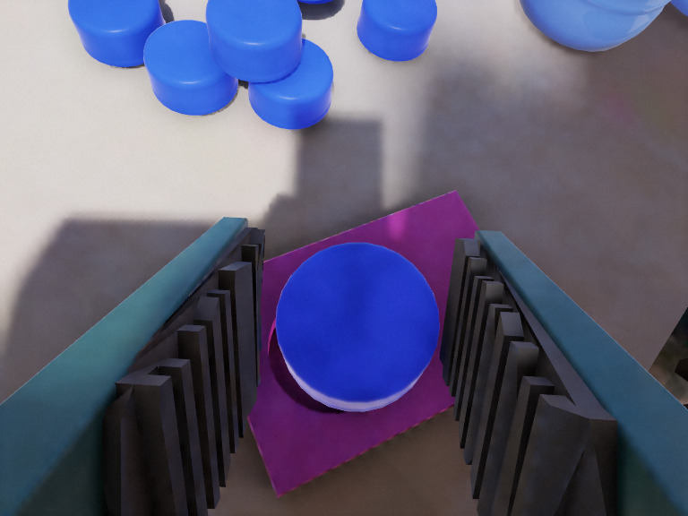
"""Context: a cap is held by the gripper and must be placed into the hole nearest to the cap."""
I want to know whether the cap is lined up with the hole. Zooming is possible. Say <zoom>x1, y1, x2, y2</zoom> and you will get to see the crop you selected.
<zoom>150, 180, 440, 470</zoom>
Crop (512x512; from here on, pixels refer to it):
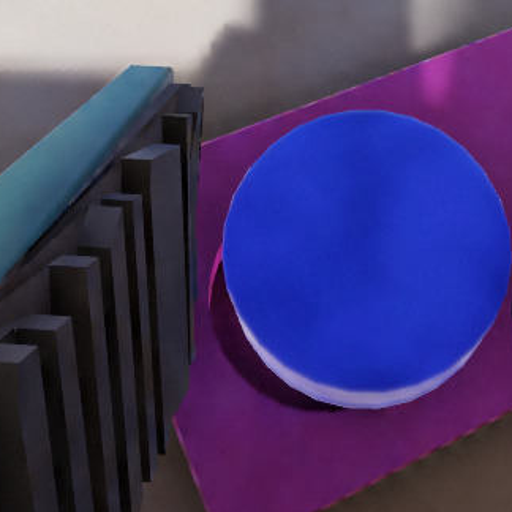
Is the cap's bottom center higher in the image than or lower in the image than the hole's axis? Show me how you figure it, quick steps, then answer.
Bottom at (363, 270), hole at (323, 292)
Gap along the axis ≈ 26.9 mm
Pushed straight in, it lands at (334, 311)
Its miss has a component of 19.1 px down in the image
Scale that way ≈ 7.06 px/mm
Offset = 19.1 / 7.06 = 2.7 mm
=> Lower
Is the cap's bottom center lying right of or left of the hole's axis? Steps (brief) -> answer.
Bottom at (363, 270), hole at (323, 292)
Gap along the axis ≈ 26.9 mm
Pushed straight in, it lands at (334, 311)
Its miss has a component of 11.3 px right
Scale that way ≈ 6.99 px/mm
Offset = 11.3 / 6.99 = 1.6 mm
=> Right
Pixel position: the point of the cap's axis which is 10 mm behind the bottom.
(366, 247)
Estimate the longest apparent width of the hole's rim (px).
229 px
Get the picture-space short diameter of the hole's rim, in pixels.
223 px
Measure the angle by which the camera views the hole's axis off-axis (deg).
12 degrees
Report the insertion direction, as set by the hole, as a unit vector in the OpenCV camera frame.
[-0.13, 0.37, 0.92]
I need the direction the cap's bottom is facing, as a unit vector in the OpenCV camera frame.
[0.00, 0.39, 0.92]
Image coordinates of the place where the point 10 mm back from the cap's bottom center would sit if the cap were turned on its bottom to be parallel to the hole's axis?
(379, 249)
